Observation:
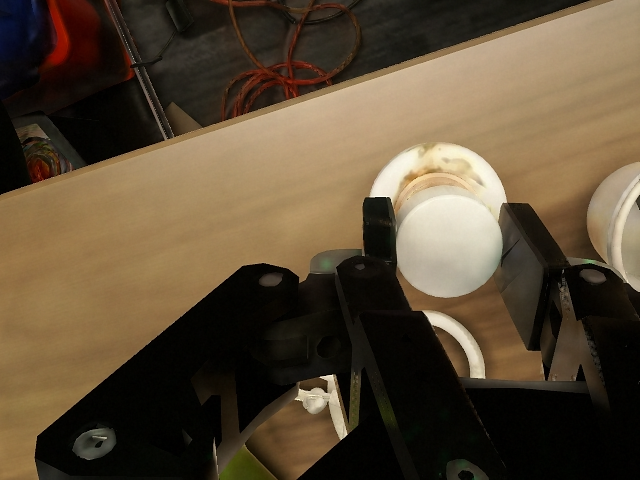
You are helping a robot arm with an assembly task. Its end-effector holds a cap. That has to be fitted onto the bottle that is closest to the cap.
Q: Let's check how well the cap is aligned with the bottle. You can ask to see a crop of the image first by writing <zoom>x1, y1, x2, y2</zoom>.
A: <zoom>350, 150, 530, 330</zoom>
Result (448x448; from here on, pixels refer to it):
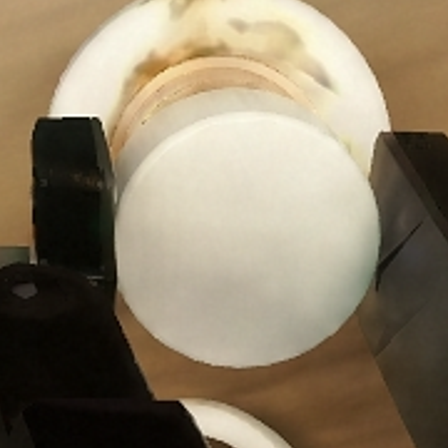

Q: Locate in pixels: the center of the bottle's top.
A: [223, 176]

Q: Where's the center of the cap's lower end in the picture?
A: [230, 214]

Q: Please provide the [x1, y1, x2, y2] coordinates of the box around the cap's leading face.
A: [100, 87, 360, 336]

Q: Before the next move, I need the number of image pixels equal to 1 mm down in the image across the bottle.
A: 9.0

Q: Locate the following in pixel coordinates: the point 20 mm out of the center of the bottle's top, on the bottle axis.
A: [230, 201]

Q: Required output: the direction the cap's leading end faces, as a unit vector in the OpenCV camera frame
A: [0.04, -0.26, 0.96]

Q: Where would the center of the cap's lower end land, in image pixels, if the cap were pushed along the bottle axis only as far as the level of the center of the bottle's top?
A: [227, 203]

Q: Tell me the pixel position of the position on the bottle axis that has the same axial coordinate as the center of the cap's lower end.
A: [226, 186]

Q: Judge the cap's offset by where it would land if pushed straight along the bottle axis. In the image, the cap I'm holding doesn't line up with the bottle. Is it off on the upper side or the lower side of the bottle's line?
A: lower

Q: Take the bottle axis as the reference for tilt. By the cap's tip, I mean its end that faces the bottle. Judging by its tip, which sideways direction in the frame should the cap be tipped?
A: Right

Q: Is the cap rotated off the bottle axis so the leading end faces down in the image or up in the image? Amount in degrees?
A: Up, 6°
